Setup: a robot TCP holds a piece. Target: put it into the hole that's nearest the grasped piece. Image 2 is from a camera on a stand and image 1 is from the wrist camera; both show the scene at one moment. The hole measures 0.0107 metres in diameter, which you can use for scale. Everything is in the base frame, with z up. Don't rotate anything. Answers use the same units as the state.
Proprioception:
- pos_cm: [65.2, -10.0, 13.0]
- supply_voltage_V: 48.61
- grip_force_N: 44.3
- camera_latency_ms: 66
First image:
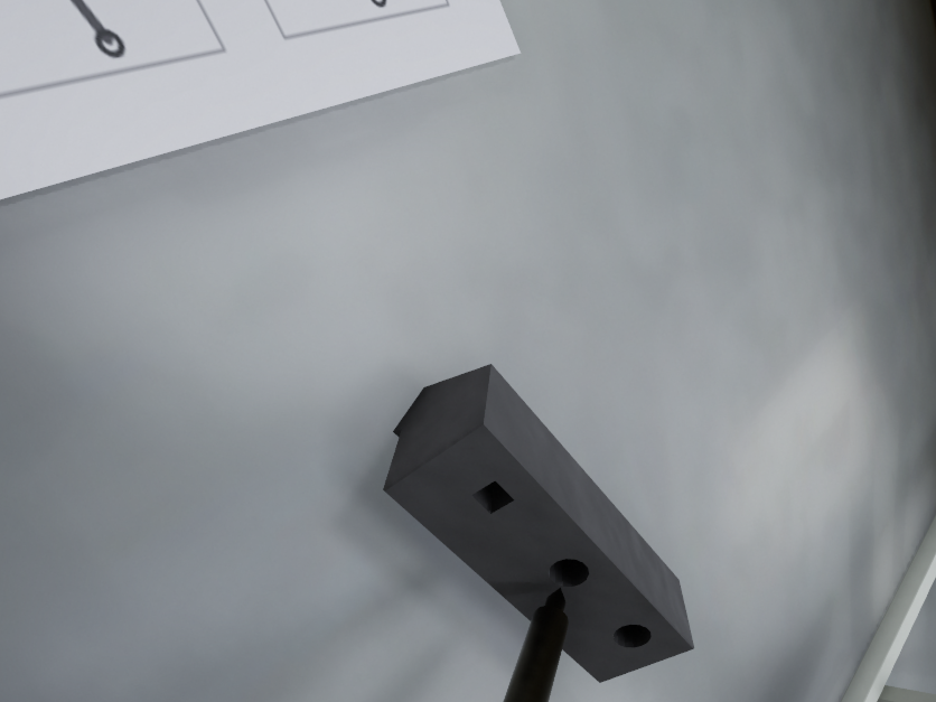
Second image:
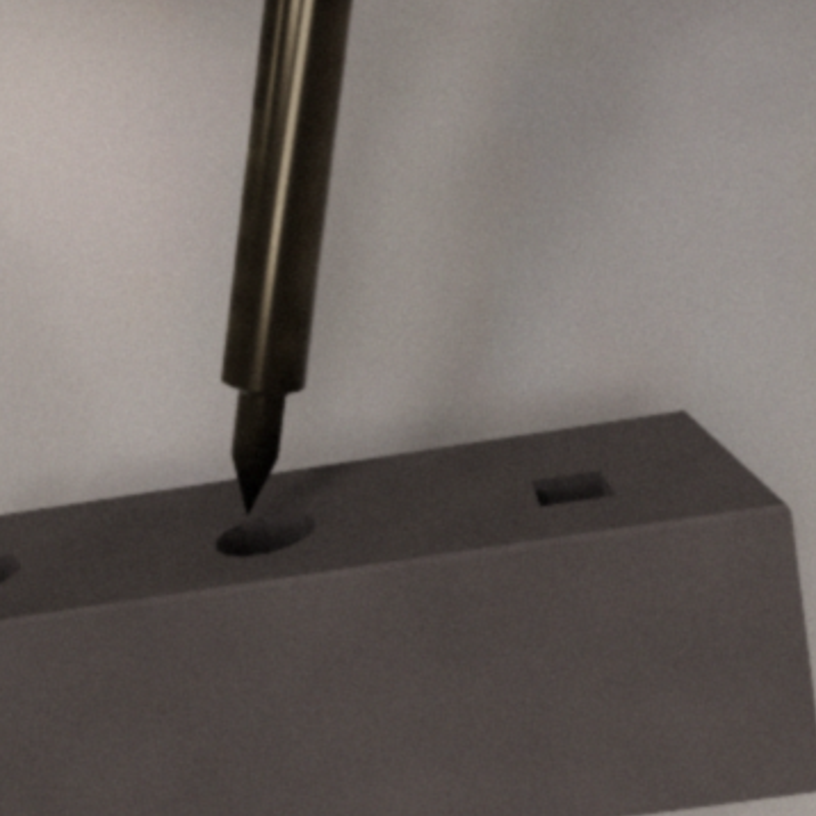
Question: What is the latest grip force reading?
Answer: 44.3 N

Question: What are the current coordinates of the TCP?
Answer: [65.2, -10.0, 13.0]
